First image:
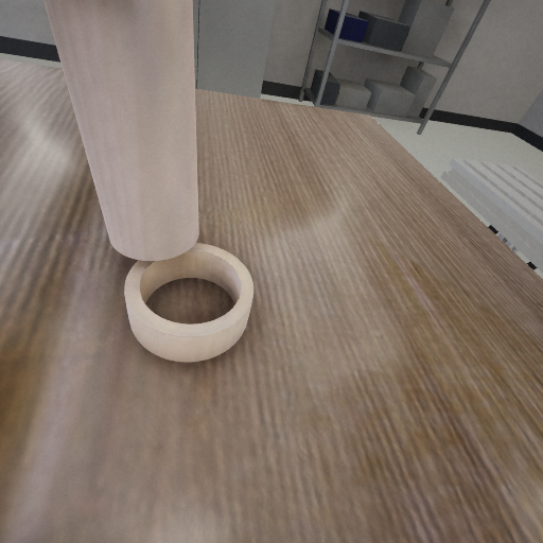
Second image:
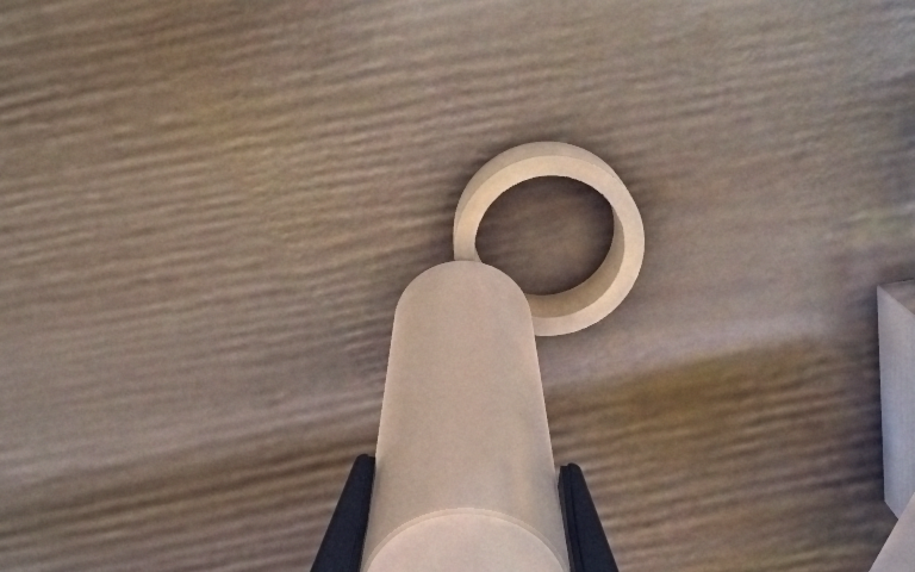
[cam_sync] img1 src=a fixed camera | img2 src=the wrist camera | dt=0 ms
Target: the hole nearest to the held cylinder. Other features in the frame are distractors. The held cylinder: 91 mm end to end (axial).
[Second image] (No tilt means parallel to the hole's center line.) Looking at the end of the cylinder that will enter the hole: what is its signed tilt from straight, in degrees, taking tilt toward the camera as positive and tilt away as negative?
3°
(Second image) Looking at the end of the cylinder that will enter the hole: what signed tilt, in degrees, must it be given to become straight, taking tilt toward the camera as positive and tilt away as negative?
-3°
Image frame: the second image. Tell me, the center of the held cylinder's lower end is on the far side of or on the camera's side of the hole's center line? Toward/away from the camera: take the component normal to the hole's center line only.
far side
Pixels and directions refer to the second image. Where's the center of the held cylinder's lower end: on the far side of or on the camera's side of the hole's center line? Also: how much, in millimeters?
far side, 13 mm
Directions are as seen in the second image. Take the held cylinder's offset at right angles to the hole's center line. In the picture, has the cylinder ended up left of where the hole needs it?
Yes
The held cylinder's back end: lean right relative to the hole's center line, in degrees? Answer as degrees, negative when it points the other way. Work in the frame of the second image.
-1
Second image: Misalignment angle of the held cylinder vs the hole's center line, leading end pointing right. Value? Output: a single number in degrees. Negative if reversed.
+1
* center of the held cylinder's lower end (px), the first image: [155, 232]
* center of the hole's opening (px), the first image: [192, 283]
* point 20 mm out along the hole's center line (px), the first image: [193, 236]
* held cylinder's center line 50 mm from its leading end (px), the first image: [133, 74]
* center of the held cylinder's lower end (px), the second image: [462, 324]
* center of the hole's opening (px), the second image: [549, 248]
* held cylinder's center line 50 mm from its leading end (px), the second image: [464, 444]
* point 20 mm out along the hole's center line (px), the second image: [558, 278]
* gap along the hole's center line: 3 mm
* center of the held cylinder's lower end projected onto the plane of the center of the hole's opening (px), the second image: [462, 319]
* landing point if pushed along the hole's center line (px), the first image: [156, 239]
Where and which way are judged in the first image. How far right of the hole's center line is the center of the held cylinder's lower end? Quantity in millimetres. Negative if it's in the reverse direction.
-12
